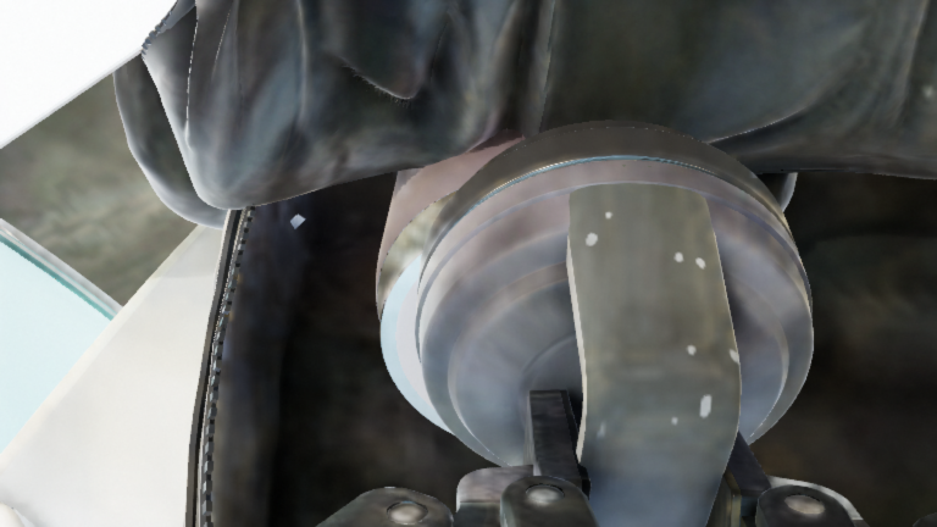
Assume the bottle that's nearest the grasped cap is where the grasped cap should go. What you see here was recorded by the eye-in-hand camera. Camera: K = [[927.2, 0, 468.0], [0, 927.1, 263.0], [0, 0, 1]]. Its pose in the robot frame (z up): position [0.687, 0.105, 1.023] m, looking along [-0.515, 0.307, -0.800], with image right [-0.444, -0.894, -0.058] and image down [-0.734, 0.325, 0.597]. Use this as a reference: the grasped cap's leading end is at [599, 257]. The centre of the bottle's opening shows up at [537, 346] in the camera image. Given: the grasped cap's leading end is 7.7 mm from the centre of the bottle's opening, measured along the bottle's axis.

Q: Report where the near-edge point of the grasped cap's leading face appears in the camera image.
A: [598, 120]
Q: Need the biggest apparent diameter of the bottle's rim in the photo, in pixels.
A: 288 px
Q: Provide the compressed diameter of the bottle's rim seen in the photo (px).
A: 216 px
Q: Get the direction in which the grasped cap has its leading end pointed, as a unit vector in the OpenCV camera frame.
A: [0.02, -0.65, 0.76]
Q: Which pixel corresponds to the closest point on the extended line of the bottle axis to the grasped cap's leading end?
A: [537, 367]
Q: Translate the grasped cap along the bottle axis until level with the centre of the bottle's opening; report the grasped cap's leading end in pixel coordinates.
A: [597, 237]
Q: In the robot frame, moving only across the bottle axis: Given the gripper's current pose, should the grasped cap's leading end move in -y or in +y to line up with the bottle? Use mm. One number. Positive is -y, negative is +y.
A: -25
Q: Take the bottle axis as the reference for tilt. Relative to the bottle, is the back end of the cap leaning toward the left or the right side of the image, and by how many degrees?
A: Toward the right side, 2 degrees
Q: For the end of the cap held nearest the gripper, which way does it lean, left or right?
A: right
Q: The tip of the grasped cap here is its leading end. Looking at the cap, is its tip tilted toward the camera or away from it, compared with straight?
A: toward
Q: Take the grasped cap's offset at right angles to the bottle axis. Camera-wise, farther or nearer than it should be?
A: Nearer
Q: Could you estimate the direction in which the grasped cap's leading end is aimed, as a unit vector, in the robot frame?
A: [0.08, 0.00, -1.00]
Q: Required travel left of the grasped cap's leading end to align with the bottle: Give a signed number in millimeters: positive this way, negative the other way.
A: 15
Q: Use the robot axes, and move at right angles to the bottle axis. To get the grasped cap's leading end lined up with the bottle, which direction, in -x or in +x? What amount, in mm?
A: -x, 24 mm
